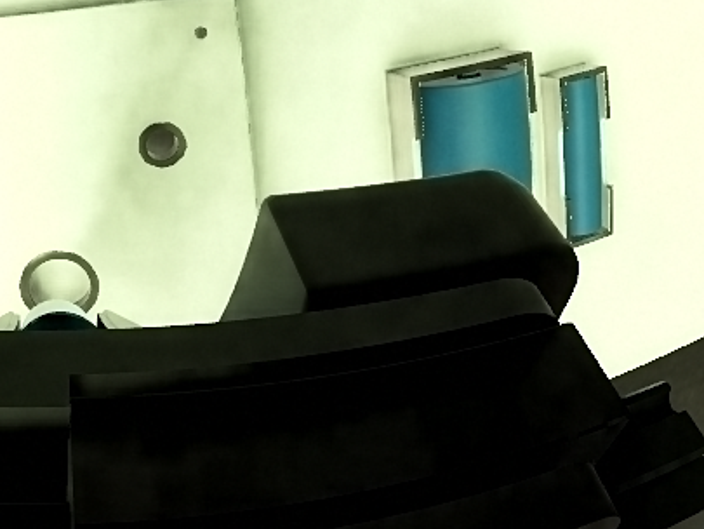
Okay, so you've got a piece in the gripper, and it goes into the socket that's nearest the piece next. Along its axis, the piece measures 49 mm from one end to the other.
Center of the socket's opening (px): [59, 287]
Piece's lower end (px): [56, 332]
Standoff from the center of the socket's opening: 36.5 mm
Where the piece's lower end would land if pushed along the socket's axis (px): [61, 281]
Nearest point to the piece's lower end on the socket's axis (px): [53, 339]

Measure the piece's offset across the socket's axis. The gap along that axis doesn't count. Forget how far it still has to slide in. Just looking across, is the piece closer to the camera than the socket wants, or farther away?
closer

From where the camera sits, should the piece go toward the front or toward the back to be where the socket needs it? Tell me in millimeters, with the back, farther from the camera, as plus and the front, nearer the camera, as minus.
+1.8 mm

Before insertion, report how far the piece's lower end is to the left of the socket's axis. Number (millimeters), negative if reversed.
-0.5

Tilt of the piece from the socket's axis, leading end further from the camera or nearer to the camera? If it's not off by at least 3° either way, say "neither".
Further

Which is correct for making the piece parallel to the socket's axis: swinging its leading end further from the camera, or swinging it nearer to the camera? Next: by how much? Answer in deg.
Nearer, 19°
